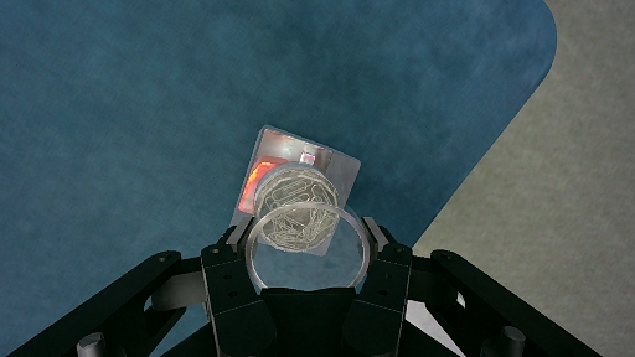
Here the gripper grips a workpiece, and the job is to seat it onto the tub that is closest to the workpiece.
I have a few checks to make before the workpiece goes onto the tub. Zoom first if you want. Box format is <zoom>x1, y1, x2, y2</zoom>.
<zoom>230, 140, 410, 320</zoom>
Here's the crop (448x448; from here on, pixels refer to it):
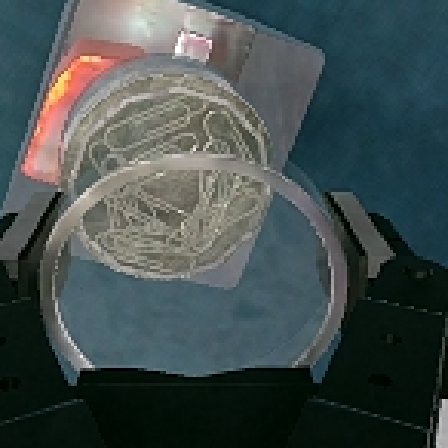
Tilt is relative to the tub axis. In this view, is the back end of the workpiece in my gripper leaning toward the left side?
Yes
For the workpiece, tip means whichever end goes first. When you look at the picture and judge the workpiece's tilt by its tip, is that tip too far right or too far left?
The tip is too far right.
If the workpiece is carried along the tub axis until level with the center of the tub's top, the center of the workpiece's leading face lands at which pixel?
[173, 196]
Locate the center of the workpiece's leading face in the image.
[194, 260]
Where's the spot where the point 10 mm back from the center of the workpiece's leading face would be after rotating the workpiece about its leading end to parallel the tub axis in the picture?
[202, 284]
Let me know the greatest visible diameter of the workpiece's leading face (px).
284
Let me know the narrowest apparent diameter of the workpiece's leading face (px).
242
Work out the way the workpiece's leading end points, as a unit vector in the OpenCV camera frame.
[-0.03, -0.35, 0.94]
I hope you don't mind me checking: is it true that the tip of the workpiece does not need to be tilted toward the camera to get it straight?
Yes
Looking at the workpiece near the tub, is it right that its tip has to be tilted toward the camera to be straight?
No
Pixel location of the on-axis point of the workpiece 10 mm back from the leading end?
[194, 289]
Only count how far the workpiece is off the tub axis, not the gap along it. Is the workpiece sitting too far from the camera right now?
Yes
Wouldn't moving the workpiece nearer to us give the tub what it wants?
Yes
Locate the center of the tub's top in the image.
[172, 186]
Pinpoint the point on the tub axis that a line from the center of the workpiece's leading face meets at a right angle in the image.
[193, 248]
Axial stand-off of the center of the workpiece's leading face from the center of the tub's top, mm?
35.7 mm
